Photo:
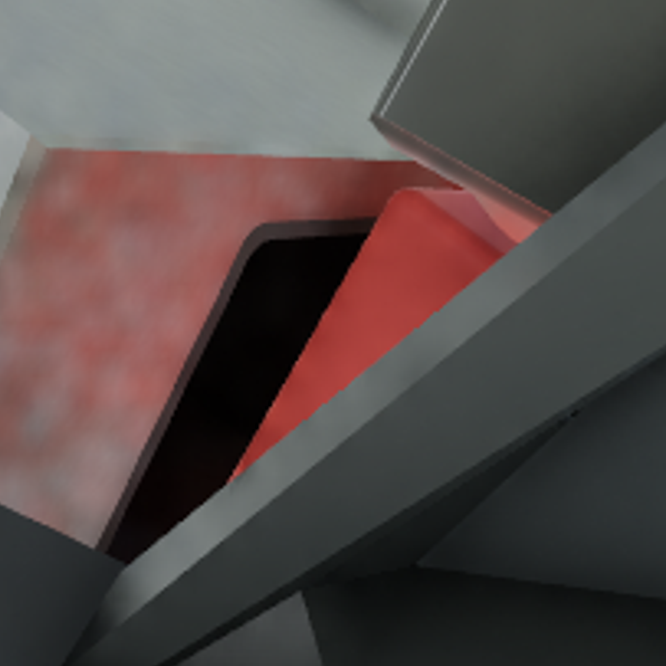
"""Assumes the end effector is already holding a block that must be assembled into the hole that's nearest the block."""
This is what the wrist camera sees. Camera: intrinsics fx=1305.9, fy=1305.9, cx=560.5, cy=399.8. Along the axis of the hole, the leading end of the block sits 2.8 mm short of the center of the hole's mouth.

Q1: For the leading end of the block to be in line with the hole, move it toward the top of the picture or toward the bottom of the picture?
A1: Down
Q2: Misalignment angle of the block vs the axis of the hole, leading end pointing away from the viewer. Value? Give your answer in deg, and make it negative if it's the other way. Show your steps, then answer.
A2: If it were straight, the block would be seen about 69° from end-on
It's seen about 71° from end-on
Its tail end leans 71 - 69 = 2° away from the viewer, so its leading end points toward the viewer
Answer: -2
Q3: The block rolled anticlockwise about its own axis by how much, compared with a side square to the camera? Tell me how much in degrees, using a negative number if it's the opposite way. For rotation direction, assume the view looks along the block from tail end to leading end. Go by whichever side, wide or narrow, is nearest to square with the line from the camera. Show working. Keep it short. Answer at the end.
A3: Across its leading end, its midline runs from (311, 476) to (485, 184)
Square to the camera, that would run from (283, 479) to (504, 195)
So it's rolled about 21° anticlockwise
Answer: 21
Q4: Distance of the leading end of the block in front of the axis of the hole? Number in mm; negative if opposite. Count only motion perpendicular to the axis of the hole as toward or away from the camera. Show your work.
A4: Leading end at (394, 336), hole at (298, 392)
Gap along the axis ≈ 2.8 mm
Pushed straight in, it lands at (373, 320)
Its miss has a component of 14.8 px away from the viewer
Scale that way ≈ 3.94 px/mm
Offset = 14.8 / 3.94 = 3.8 mm
Answer: -3.8
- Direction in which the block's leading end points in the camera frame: [-0.78, -0.59, 0.21]
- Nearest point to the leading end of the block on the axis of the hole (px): (319, 409)
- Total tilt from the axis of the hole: 2°
